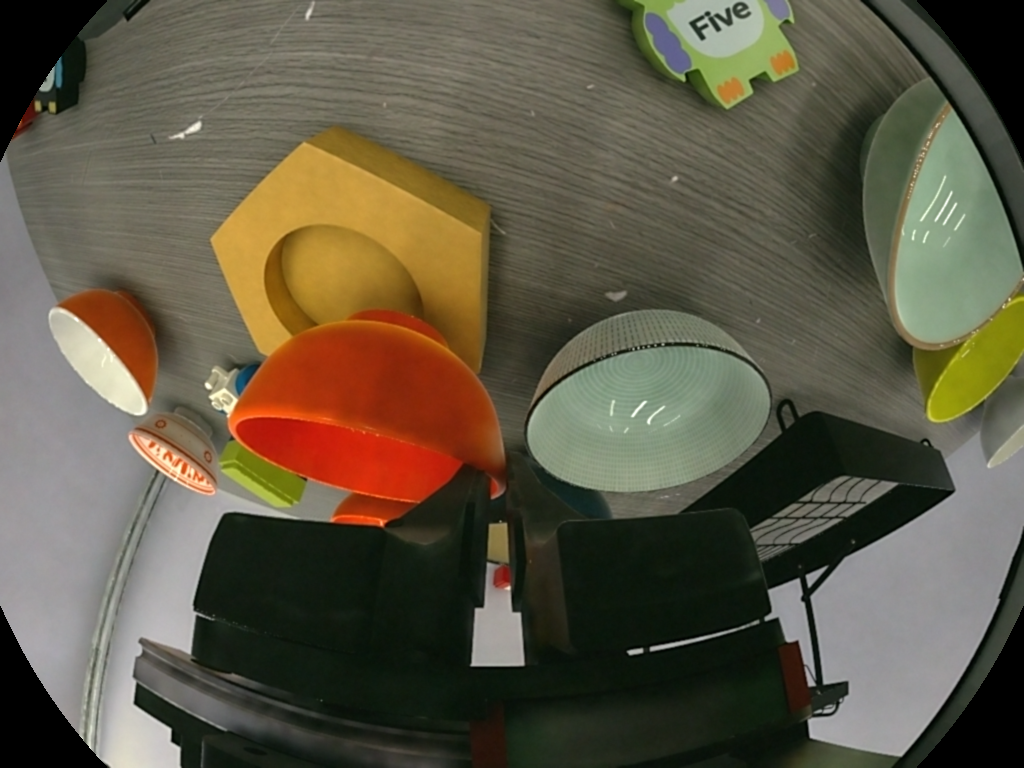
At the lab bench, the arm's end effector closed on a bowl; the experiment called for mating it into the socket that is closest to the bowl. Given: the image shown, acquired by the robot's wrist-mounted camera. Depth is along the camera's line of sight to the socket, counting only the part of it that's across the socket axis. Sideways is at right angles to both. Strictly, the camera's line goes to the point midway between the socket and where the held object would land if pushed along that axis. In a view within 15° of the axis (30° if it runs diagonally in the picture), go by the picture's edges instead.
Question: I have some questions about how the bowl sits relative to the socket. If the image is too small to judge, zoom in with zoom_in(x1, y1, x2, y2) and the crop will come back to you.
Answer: zoom_in(210, 110, 650, 550)
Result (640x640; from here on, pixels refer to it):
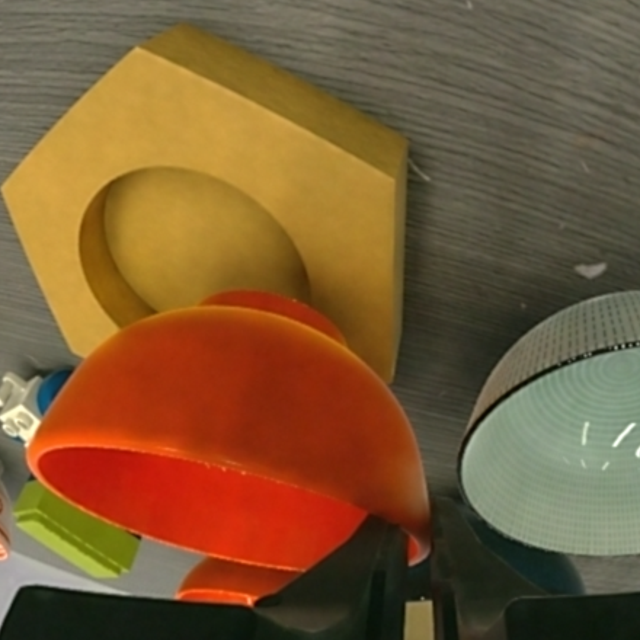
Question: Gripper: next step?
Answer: Swing the bowl's back end 7° to the left and 10° nearer to the camera, pivoting on its leading end. Move the bowl 31 mm to the left. Then push it straight in.
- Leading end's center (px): (267, 339)
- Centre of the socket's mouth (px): (187, 283)
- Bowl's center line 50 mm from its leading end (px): (230, 493)
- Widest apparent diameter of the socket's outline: 251 px
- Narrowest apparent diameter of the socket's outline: 184 px
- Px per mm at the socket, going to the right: 3.1
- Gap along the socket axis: 5 mm
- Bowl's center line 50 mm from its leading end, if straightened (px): (215, 475)
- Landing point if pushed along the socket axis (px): (272, 328)
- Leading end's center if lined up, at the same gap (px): (180, 294)
